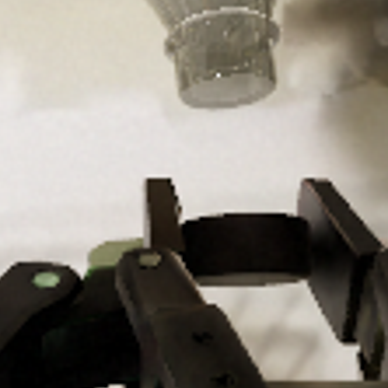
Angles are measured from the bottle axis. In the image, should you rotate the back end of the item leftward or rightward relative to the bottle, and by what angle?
Rightward, 3°
